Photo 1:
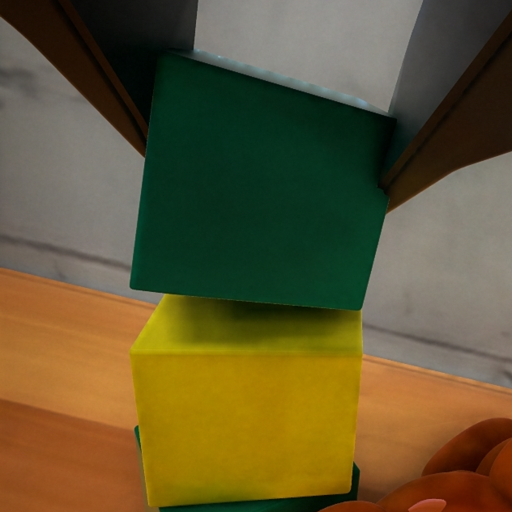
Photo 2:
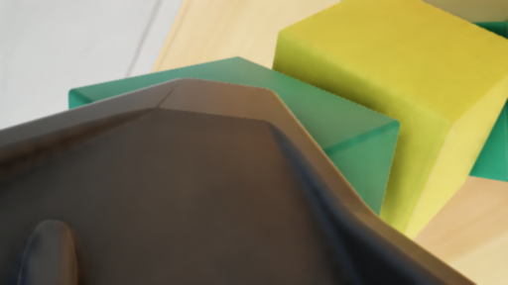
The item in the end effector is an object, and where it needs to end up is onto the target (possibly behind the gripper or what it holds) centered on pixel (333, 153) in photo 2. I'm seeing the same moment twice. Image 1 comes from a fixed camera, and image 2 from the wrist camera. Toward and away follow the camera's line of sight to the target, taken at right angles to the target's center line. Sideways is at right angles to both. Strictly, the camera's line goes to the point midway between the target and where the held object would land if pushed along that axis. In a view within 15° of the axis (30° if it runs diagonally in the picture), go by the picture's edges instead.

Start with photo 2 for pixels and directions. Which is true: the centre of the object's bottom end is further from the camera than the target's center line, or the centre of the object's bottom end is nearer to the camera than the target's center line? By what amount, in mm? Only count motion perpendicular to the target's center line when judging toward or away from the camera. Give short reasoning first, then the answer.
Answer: Photo 2: leading end at (298, 174), target at (333, 153)
Photo 1: leading end at (251, 264), target at (266, 301)
Let g be the gap along the axis, d the offset away from photo 2's camera, and s the offset downward in photo 2
s ≈ -0.7 mm
In photo 2 it looks 6.0 mm out along the axis: 0.71 g + 0.71 d = 6.0
In photo 1 it looks -2.2 mm across the axis (right is positive): -0.82 d - 0.57 s = -2.2
Solving: g = 5.3 mm, d = 3.2 mm
Answer: 3.2 mm further
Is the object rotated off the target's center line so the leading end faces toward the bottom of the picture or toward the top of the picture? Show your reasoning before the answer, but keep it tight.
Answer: Leading end at (298, 174)
10 mm back along its center line: (250, 194)
If it were straight, that would be at (254, 207)
The difference has a component of 12.1 px toward the top of the picture
At about 7.27 px/mm, that's 12.1 / 7.27 = 1.7 mm
Its tail end leans asin(1.7 / 10) = 10° that way, so its leading end points toward the bottom of the picture
Answer: Down
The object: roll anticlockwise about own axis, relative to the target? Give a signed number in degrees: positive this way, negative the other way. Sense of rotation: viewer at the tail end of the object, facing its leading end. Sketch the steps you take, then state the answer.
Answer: Across its leading end, its midline runs from (286, 252) to (312, 83)
Matched to the target, that would run from (273, 243) to (327, 91)
So it's rolled about 11° anticlockwise
Answer: +11
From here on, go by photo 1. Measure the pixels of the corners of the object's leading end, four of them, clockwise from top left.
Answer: (150, 221), (328, 247), (362, 313), (127, 293)
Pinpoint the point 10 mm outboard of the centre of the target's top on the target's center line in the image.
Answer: (266, 244)
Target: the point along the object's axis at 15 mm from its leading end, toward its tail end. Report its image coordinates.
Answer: (268, 173)
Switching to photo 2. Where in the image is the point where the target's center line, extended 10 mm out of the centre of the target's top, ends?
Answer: (293, 184)
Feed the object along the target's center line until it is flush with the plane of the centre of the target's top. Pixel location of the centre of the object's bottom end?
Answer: (318, 159)
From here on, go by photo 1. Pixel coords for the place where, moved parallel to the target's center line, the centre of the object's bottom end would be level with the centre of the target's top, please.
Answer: (251, 293)
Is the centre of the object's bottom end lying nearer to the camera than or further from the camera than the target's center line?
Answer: Further
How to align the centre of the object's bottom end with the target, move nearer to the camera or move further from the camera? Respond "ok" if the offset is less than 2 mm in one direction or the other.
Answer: Nearer
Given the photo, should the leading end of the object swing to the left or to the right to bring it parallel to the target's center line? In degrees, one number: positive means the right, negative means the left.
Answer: +9
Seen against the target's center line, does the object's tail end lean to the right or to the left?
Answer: Right
